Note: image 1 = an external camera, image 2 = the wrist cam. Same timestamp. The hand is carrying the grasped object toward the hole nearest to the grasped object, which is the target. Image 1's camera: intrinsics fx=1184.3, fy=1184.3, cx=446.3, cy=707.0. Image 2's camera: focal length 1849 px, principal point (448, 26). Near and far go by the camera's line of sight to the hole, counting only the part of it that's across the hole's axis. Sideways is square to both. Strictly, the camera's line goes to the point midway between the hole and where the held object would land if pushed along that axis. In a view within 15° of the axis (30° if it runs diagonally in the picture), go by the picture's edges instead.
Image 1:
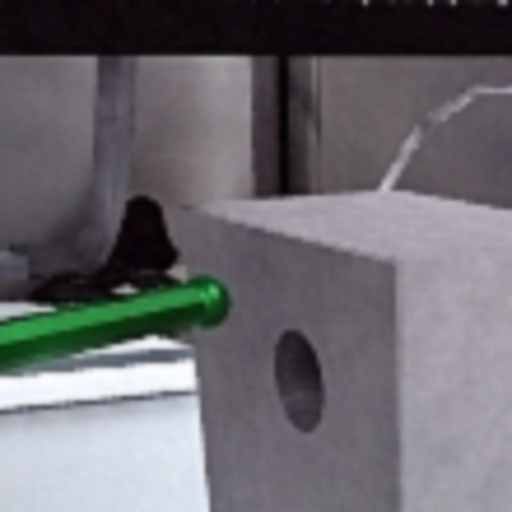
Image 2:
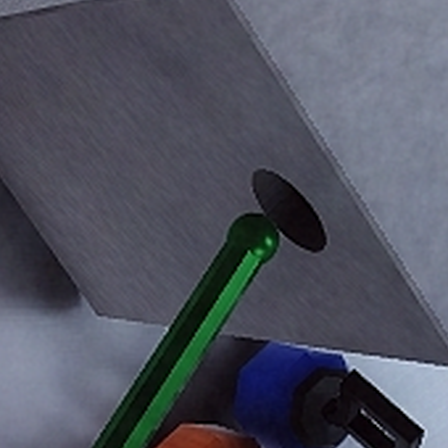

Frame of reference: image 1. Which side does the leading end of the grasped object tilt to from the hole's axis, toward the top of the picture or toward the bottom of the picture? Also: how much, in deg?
5 degrees up
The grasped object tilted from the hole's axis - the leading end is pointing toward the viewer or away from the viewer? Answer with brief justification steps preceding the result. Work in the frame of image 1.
If it were straight, the grasped object would be seen about 66° from end-on
It's seen about 49° from end-on
Its back end leans 66 - 49 = 17° toward the viewer, so its leading end points away from the viewer
=> away
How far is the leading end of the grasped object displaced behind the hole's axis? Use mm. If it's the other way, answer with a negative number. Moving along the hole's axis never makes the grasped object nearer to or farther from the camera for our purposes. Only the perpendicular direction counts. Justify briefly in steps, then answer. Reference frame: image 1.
Image 1: leading end at (223, 298), hole at (298, 381)
Image 2: leading end at (267, 217), hole at (288, 210)
Let g be the gap along the axis, d the offset away from image 1's camera, and s the offset downward in image 1
s ≈ -9.5 mm
In image 1 it looks 6.2 mm out along the axis: 0.89 g + 0.45 d + 0.02 s = 6.2
In image 2 it looks -0.9 mm across the axis (down is positive): -0.99 d - 0.11 s = -0.9
Solving: g = 6.2 mm, d = 2.0 mm
=> +2.0
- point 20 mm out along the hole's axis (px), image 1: (124, 408)
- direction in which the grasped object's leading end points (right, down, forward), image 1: [0.62, -0.39, 0.68]
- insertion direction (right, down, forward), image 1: [0.82, -0.28, 0.50]
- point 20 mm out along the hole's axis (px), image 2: (149, 332)
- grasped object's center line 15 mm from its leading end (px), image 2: (185, 343)
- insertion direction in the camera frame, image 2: [0.66, -0.56, 0.50]
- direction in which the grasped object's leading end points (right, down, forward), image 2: [0.49, -0.78, 0.39]
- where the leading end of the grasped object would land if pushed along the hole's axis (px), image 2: (310, 180)
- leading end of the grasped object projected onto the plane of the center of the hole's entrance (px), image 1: (276, 292)
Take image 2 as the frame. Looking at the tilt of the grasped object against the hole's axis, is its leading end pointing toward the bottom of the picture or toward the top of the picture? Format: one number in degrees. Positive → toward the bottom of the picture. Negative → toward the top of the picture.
-16
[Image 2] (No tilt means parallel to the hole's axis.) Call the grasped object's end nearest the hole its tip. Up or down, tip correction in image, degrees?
Down 16°
